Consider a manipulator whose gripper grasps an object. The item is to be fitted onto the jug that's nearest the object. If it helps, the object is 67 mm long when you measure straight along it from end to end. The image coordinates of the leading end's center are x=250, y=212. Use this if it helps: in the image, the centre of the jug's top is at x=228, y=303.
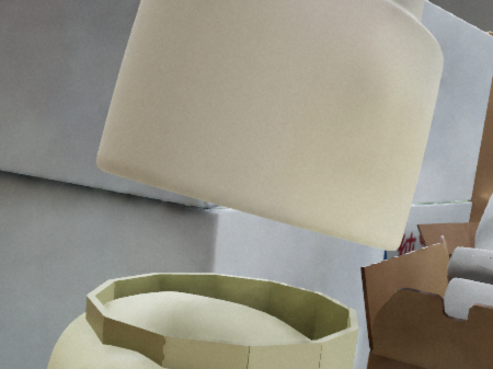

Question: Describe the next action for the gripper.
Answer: Swing the object's tail end 9° to the left and 7° nearer to the camera, pivoting on its leading end. Move the object 2.5 mm to the left and 2.2 mm nearer to the camera. Then guide it straight on.
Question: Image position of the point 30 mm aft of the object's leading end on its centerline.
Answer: x=292, y=53
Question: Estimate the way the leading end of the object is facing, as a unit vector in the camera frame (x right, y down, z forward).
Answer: [-0.27, 0.96, 0.12]
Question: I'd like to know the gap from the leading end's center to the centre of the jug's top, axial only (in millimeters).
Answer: 17.6 mm
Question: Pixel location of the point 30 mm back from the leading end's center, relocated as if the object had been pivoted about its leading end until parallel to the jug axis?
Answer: x=267, y=44
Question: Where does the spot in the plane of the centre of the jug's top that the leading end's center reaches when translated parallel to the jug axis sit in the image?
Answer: x=241, y=301
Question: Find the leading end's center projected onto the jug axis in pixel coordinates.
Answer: x=237, y=212
